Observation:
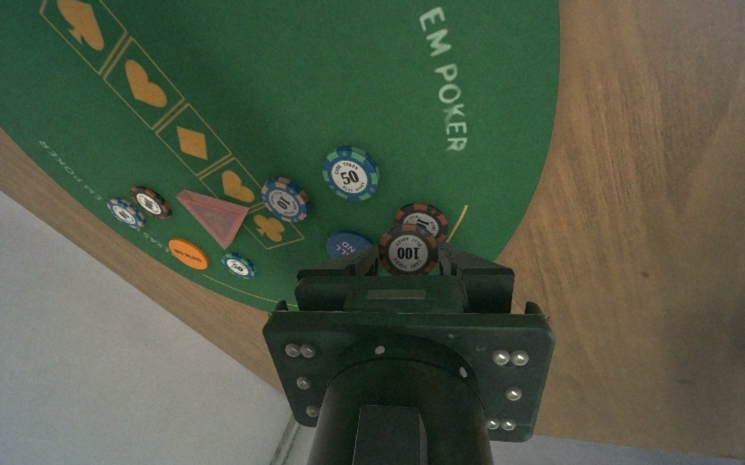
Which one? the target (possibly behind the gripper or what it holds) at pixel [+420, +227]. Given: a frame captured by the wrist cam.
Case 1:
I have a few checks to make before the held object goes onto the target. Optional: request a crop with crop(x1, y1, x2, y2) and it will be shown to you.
crop(360, 170, 500, 310)
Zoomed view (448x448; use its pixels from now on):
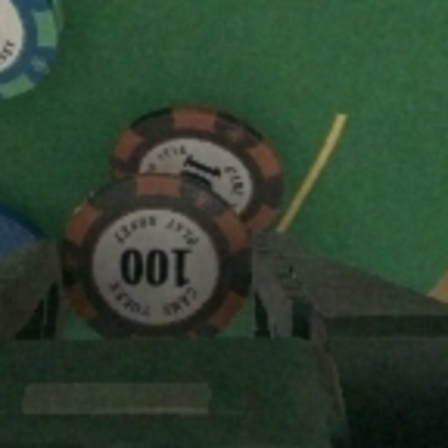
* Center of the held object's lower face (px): (155, 262)
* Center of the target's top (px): (194, 183)
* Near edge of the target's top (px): (214, 116)
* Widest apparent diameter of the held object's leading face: 193 px
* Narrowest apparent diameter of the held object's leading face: 176 px
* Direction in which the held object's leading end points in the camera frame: [0.14, -0.30, 0.94]
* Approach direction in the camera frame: [0.30, -0.66, 0.69]
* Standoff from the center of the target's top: 26.1 mm
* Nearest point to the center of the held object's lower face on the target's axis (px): (170, 264)
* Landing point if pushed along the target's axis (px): (180, 181)
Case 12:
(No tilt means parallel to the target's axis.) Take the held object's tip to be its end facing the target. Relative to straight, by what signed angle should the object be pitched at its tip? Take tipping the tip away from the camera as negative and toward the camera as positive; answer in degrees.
+26.3°
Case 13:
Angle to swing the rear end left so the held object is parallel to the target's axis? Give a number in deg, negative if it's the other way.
4.6
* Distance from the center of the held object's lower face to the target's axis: 3.2 mm
